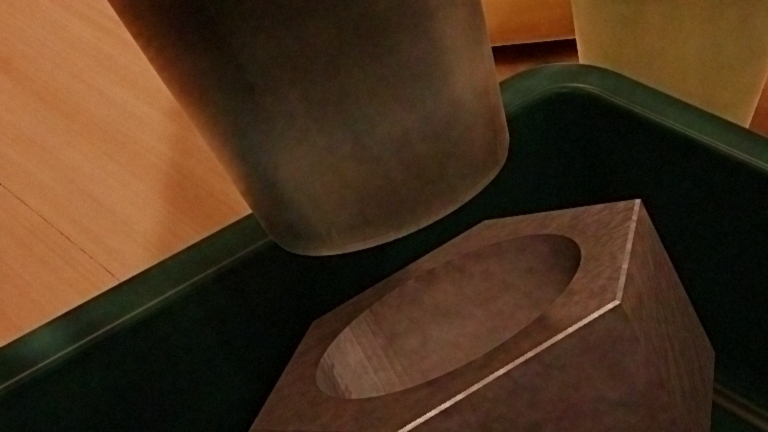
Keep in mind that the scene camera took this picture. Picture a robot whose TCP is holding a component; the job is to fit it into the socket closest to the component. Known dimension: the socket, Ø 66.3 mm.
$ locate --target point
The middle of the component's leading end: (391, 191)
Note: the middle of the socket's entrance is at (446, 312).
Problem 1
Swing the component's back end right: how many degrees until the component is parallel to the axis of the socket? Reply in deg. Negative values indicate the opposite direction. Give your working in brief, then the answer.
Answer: Leading end at (391, 191)
30 mm back along its center line: (339, 69)
If it were straight, that would be at (326, 70)
The difference has a component of 11.8 px right
At about 4.75 px/mm, that's 11.8 / 4.75 = 2.5 mm
Its back end leans asin(2.5 / 30) = 5° that way, so its leading end points left
Final answer: -5
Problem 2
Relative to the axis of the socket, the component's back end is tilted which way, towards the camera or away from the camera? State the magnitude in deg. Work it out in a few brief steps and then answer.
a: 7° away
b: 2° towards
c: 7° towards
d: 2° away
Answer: If it were straight, the component would be seen about 75° from end-on
It's seen about 68° from end-on
Its back end leans 75 - 68 = 7° towards the camera, so its leading end points away from the camera
Final answer: c
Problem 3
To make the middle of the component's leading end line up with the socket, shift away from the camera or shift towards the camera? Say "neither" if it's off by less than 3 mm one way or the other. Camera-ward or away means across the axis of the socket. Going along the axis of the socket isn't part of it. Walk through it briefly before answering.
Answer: Leading end at (391, 191), socket at (446, 312)
Gap along the axis ≈ 31.3 mm
Pushed straight in, it lands at (455, 311)
Its miss has a component of 3.7 px towards the camera
Scale that way ≈ 1.53 px/mm
Offset = 3.7 / 1.53 = 2.4 mm
Final answer: neither
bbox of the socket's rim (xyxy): [316, 234, 580, 398]
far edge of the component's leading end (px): (371, 152)
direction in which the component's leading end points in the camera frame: [0.37, 0.85, 0.39]
